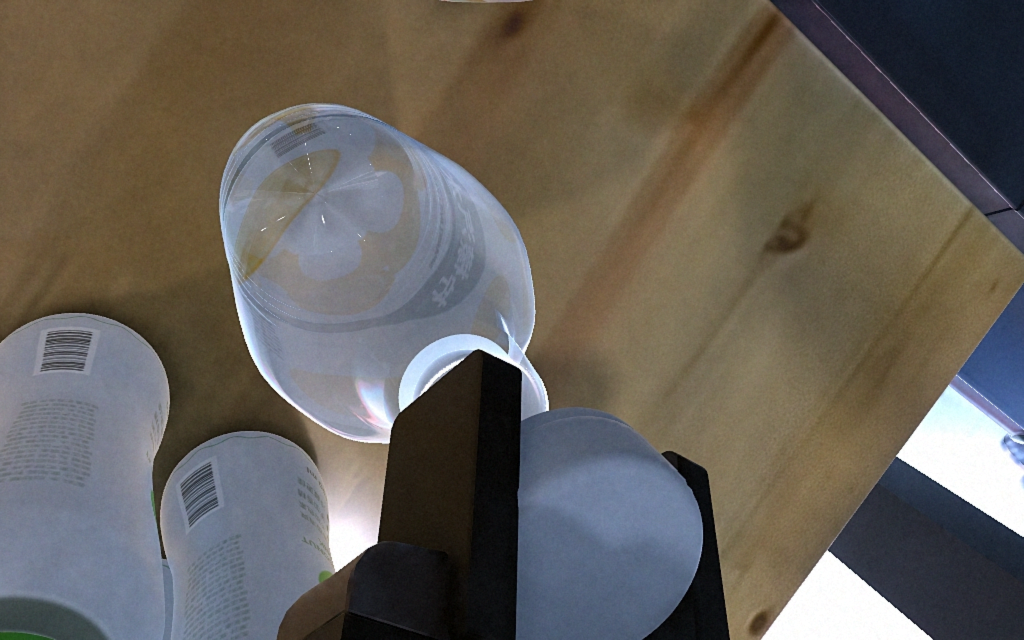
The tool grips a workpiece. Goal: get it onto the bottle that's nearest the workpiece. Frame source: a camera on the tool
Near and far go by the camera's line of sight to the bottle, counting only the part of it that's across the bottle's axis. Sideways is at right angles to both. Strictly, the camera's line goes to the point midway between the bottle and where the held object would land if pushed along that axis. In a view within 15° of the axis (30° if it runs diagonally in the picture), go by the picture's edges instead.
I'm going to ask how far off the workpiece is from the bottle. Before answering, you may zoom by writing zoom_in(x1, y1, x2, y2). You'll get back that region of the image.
zoom_in(330, 250, 720, 640)
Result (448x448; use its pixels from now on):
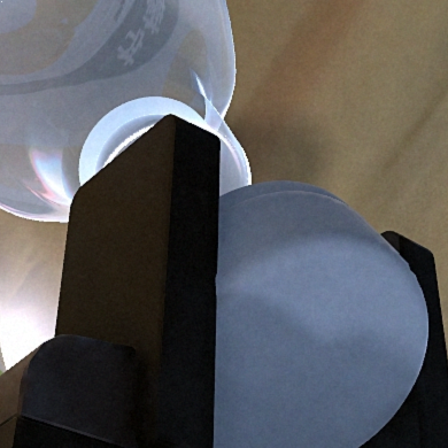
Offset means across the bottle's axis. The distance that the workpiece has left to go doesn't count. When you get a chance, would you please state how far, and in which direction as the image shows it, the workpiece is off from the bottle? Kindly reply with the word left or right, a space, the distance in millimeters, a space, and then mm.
right 2 mm
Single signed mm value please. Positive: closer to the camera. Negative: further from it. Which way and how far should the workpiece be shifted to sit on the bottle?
2
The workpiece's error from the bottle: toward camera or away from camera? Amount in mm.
Away from camera, 2 mm.
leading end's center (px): (261, 295)
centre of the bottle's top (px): (171, 195)
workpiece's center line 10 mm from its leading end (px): (294, 338)
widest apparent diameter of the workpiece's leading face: 253 px
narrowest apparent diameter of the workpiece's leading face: 206 px
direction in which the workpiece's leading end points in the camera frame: [-0.33, -0.29, 0.90]
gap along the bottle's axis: 29 mm
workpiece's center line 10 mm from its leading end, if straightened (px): (294, 340)
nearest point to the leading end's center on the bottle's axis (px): (243, 294)
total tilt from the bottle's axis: 1 degree
